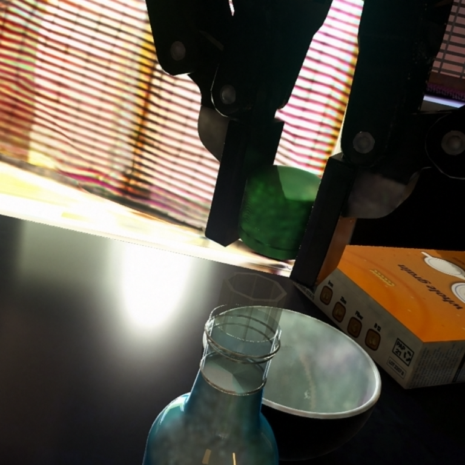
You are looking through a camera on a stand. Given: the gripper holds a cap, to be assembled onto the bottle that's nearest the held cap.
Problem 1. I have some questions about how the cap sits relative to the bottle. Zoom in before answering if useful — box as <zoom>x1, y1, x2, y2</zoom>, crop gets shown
<zoom>180, 160, 380, 360</zoom>
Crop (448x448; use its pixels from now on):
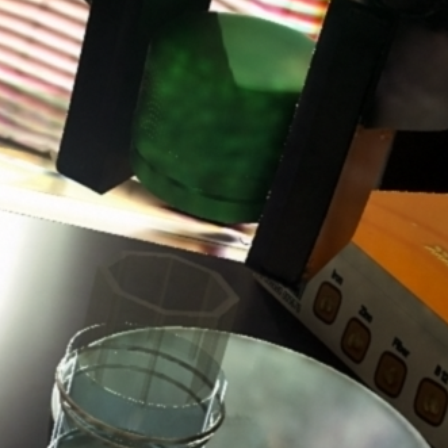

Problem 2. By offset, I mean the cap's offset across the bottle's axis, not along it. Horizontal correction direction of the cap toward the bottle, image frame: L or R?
L

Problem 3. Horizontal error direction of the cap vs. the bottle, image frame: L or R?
R

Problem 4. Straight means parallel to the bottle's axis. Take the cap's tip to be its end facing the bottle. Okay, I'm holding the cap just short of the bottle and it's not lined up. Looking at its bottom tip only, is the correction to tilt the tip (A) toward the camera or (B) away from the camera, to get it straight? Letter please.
A

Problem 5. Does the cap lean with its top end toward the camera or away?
toward

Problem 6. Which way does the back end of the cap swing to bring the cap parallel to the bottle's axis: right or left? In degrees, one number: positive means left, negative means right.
-1

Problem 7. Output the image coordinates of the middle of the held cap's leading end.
[218, 170]

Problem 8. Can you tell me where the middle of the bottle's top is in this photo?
[168, 282]

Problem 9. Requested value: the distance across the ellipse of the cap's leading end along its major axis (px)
182 px

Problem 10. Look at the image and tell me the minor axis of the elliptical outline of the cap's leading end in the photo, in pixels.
94 px

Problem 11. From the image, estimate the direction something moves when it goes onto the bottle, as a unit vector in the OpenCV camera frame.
[-0.21, 0.92, 0.32]

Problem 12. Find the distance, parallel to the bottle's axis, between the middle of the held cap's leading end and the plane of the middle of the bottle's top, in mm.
18 mm

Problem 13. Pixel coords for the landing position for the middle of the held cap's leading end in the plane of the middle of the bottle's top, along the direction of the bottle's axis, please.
[187, 286]

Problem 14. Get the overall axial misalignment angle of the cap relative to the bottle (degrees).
13°
